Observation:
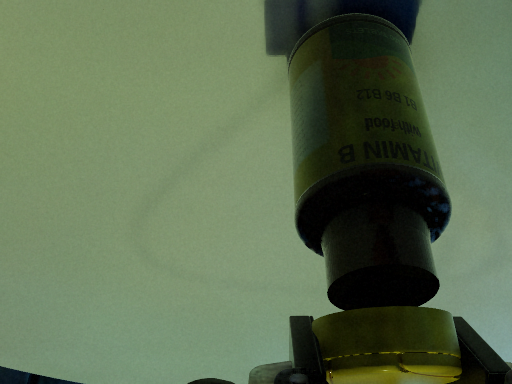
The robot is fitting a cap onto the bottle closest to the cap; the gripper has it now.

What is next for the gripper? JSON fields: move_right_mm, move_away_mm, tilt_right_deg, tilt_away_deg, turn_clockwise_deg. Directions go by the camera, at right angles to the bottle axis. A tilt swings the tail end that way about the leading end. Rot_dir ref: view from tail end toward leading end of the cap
{"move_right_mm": 1.8, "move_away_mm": -2.5, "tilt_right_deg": 2, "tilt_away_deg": -13, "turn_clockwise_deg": 0}

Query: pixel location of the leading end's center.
x=380, y=321

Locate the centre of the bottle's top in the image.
x=382, y=291

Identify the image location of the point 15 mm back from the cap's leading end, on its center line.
x=386, y=376

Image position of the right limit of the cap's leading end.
x=452, y=317

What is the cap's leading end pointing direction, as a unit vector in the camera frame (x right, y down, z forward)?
[-0.01, -0.91, 0.42]

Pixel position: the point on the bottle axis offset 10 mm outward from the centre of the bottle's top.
x=387, y=323

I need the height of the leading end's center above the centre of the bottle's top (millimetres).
8.0 mm

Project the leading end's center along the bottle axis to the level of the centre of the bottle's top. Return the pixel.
x=376, y=295

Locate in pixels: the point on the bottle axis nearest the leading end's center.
x=386, y=317

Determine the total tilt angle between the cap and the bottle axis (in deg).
13°
